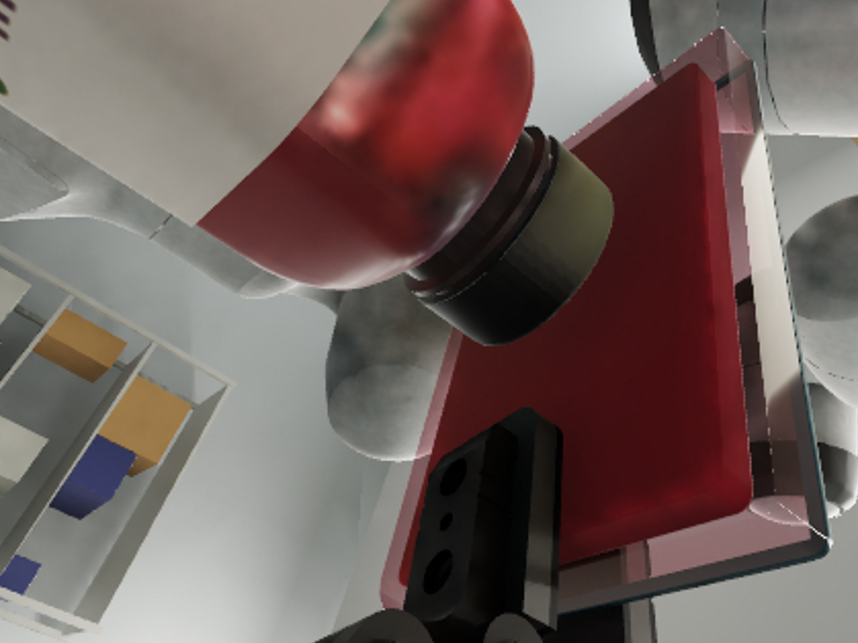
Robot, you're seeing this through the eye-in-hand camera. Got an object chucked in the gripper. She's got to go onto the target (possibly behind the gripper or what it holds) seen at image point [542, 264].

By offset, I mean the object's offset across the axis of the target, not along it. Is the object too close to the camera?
Yes.
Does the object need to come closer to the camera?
No.
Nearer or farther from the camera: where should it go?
farther
